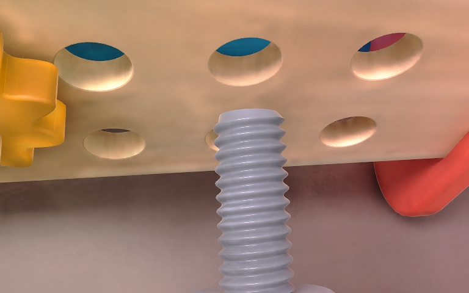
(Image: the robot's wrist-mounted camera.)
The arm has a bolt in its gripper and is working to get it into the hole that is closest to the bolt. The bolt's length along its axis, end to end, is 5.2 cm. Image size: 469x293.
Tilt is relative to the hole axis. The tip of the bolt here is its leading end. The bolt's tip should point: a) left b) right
a
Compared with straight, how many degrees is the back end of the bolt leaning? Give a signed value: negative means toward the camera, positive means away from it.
+23°
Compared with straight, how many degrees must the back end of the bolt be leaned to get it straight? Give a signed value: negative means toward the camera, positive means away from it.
-23°
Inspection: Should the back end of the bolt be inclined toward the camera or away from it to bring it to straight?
The back end should be inclined 23° toward the camera.
